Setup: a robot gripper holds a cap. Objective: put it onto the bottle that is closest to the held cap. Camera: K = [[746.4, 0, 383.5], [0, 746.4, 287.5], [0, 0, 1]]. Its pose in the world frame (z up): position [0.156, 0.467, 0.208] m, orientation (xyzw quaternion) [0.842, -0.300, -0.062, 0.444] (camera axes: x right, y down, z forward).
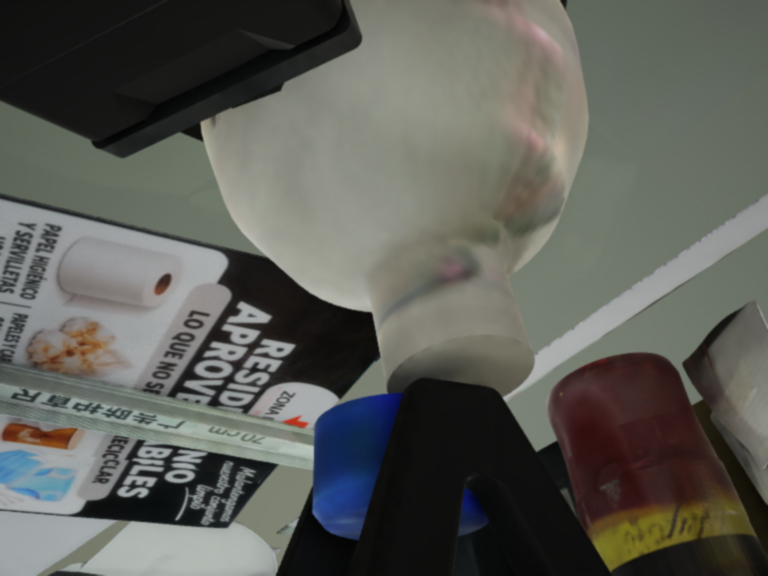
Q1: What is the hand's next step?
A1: Swing the cap's tail end 9° right and 5° toward the camera, pivoting on its leading end. Shift the cap 11.1 mm right and 3.8 mm toward the camera. Then guide it straight on.
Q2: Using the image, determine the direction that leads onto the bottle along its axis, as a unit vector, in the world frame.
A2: [0.00, 0.00, -1.00]
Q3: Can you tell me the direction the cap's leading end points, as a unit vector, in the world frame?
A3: [0.17, 0.01, -0.99]
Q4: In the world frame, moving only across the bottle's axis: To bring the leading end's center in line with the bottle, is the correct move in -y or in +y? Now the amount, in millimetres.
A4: -y, 1.3 mm
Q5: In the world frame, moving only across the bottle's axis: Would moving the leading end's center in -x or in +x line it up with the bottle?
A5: +x
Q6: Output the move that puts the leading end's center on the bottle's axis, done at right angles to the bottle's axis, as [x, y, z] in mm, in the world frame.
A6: [11.6, -1.3, 0.0]
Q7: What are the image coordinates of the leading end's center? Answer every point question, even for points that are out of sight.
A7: [402, 427]
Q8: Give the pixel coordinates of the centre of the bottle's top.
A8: [461, 377]
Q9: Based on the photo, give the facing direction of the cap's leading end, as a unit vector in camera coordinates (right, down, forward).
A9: [-0.03, -0.85, 0.52]
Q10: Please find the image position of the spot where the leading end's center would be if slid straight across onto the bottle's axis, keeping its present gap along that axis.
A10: [467, 401]
